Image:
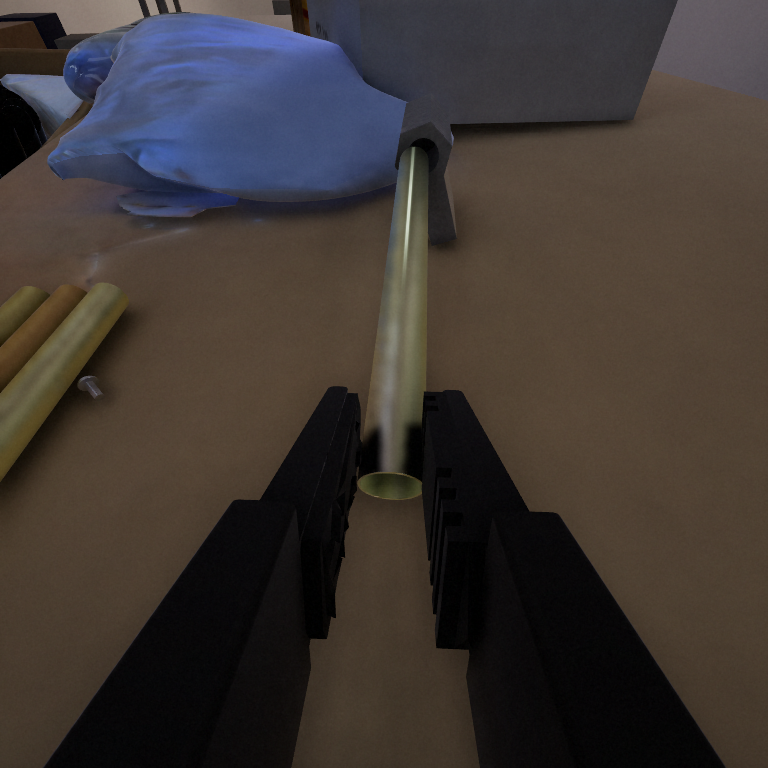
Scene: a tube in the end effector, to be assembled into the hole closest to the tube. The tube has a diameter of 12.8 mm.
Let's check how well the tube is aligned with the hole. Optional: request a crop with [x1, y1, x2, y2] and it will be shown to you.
[340, 120, 460, 240]
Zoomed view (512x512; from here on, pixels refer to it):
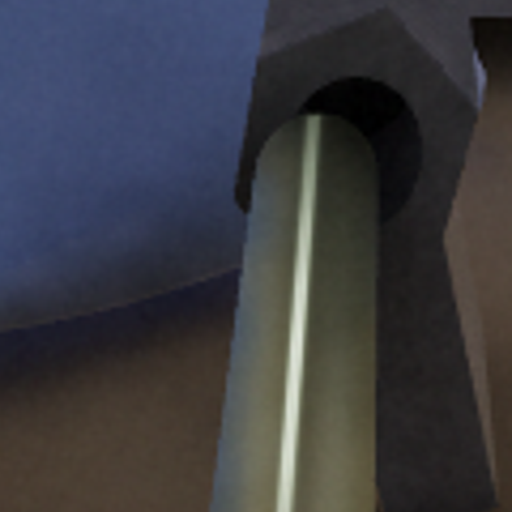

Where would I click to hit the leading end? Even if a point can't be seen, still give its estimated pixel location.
(315, 182)

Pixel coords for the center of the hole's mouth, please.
(352, 157)

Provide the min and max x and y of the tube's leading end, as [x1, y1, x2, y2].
[254, 112, 378, 248]

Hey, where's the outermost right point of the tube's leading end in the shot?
(377, 185)

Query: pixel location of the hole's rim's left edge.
(283, 154)

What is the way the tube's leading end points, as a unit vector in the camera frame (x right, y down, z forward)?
[0.08, -0.78, 0.62]

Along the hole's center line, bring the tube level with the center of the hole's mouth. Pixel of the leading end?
(316, 175)

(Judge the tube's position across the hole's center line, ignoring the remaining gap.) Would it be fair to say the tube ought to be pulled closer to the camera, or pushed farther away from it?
pulled

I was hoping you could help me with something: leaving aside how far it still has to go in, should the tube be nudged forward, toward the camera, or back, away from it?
forward

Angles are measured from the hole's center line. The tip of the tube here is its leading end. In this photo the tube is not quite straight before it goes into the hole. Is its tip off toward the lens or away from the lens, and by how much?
Toward the lens, 3°

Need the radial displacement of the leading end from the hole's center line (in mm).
4.0
